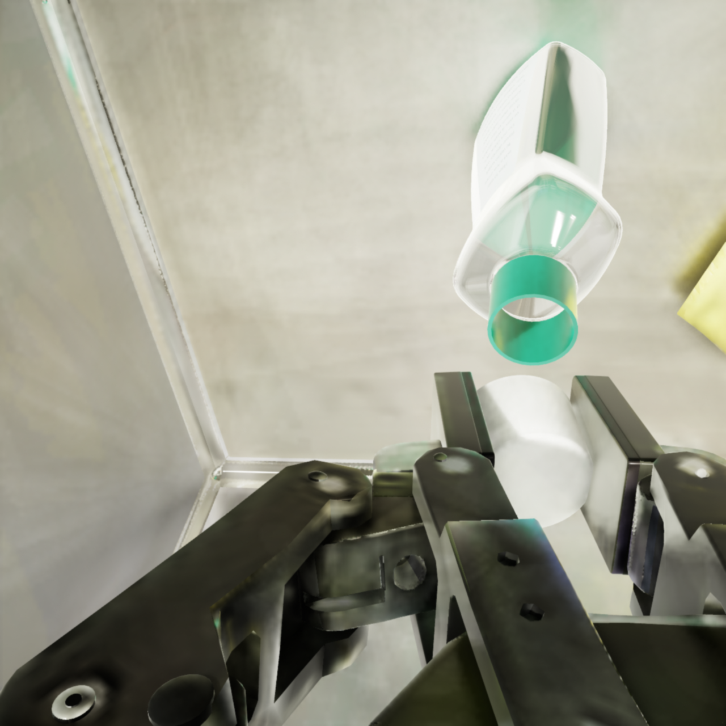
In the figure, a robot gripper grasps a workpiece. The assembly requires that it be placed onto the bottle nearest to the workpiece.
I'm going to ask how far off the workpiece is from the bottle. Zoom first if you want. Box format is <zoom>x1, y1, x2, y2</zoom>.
<zoom>330, 210, 690, 570</zoom>
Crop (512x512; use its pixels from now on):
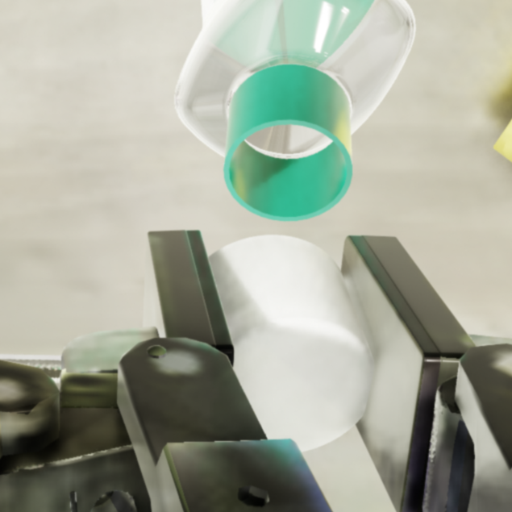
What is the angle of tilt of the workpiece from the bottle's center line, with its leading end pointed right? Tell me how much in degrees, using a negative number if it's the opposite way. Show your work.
Leading end at (263, 302)
10 mm back along its center line: (275, 348)
If it were straight, that would be at (260, 353)
The difference has a component of 14.9 px right
At about 7.7 px/mm, that's 14.9 / 7.7 = 1.9 mm
Its tail end leans asin(1.9 / 10) = 11° that way, so its leading end points left
Final answer: -11
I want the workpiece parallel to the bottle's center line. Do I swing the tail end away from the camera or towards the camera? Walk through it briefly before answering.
Leading end at (263, 302)
10 mm back along its center line: (275, 348)
If it were straight, that would be at (260, 353)
The difference has a component of 5.2 px towards the camera
At about 5.37 px/mm, that's 5.2 / 5.37 = 1.0 mm
Its tail end leans asin(1.0 / 10) = 6° that way, so its leading end points away from the camera
Final answer: away
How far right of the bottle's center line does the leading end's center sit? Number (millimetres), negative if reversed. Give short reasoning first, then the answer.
Leading end at (263, 302), bottle at (287, 172)
Gap along the axis ≈ 32.1 mm
Pushed straight on, it lands at (269, 165)
Its miss has a component of 18.2 px left
Scale that way ≈ 6.39 px/mm
Offset = 18.2 / 6.39 = 2.8 mm
Final answer: -2.8
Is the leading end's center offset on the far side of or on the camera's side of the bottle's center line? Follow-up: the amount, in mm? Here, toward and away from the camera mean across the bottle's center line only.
1.3 mm to the camera's side
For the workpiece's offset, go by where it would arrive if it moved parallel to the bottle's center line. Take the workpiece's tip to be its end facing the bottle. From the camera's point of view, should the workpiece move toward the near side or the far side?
Toward the far side.
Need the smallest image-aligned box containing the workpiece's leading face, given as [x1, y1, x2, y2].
[180, 234, 345, 365]
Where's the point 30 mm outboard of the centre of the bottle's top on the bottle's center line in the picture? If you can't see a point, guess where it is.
(283, 299)
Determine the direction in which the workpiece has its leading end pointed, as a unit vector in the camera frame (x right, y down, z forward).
[-0.02, -0.54, 0.84]
